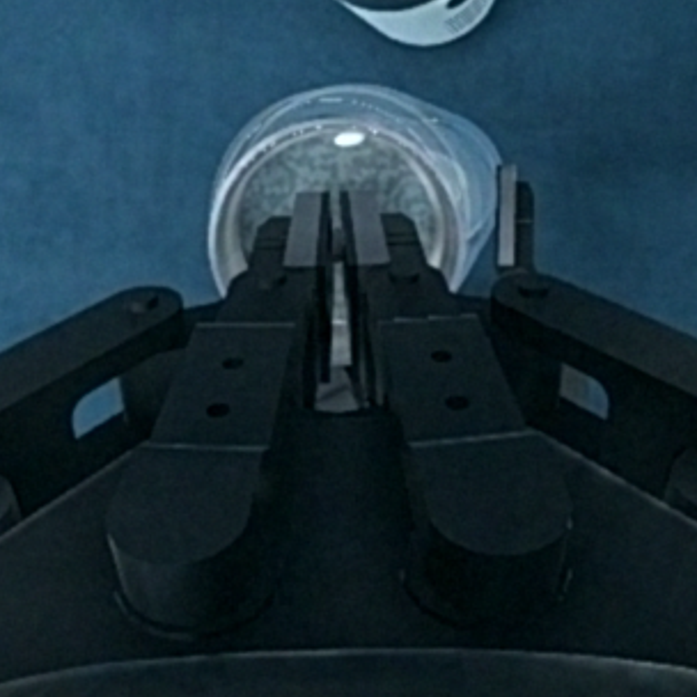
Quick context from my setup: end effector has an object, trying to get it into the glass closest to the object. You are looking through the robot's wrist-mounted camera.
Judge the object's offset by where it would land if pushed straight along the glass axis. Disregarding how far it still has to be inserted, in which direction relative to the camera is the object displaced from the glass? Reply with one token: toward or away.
toward
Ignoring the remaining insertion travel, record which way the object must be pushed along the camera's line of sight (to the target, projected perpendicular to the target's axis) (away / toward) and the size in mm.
Away, 4 mm
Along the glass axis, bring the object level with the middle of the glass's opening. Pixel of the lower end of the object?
(345, 217)
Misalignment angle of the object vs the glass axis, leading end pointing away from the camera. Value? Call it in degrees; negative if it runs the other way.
+11
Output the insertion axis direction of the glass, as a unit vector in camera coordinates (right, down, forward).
[0.24, -0.08, 0.97]
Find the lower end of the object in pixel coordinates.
(336, 220)
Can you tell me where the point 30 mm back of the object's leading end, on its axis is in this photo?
(337, 259)
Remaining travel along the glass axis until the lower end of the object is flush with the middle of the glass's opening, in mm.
8 mm
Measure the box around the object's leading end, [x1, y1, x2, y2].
[230, 113, 442, 319]
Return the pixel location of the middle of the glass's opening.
(330, 220)
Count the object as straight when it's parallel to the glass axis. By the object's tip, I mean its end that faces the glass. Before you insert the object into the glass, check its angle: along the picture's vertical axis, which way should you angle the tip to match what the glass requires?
Down
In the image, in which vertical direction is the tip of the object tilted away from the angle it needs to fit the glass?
Up
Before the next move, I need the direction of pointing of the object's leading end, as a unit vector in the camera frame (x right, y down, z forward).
[-0.01, -0.24, 0.97]
